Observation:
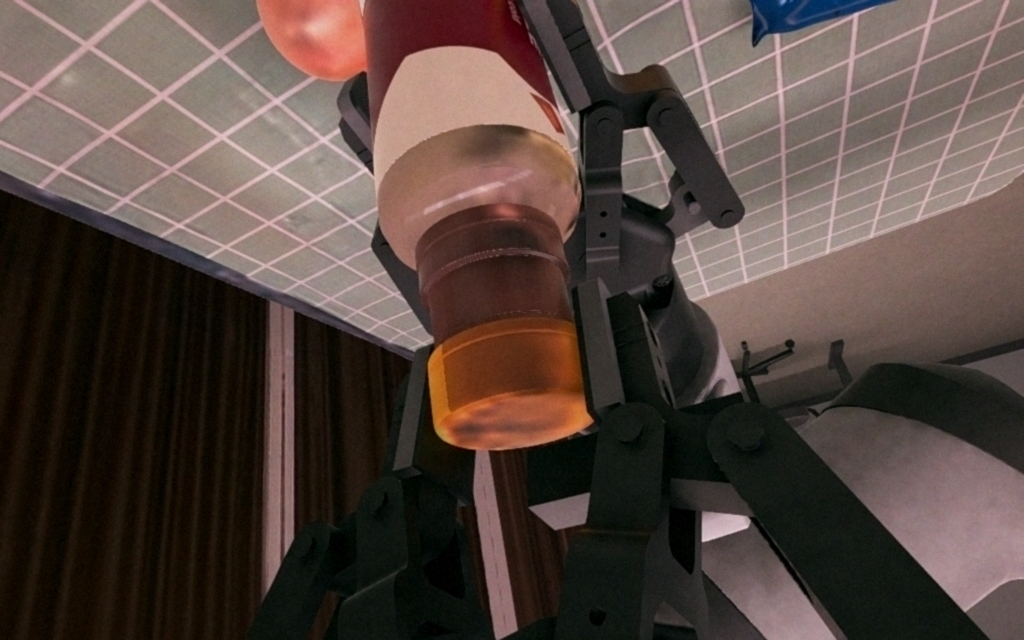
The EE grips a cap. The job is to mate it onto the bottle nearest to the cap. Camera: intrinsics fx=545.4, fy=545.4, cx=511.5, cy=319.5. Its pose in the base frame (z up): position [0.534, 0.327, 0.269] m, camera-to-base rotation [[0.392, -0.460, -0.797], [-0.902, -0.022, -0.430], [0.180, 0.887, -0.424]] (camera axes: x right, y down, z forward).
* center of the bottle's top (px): [506, 344]
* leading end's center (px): [511, 358]
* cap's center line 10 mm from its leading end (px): [517, 397]
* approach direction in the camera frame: [-0.18, -0.89, 0.42]
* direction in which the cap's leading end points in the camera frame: [-0.14, -0.86, 0.49]
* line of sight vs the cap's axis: 65°
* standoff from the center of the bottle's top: 4 mm
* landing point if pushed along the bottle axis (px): [508, 344]

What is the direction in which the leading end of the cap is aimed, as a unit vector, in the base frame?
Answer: [-0.05, -0.06, -1.00]

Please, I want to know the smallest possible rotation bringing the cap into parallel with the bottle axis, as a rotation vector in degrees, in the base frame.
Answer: [4, -3, 0]

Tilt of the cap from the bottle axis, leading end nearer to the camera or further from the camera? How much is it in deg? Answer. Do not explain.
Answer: 4° further

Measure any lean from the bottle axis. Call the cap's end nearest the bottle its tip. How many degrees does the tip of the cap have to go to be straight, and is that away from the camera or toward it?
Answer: 4°, toward the camera
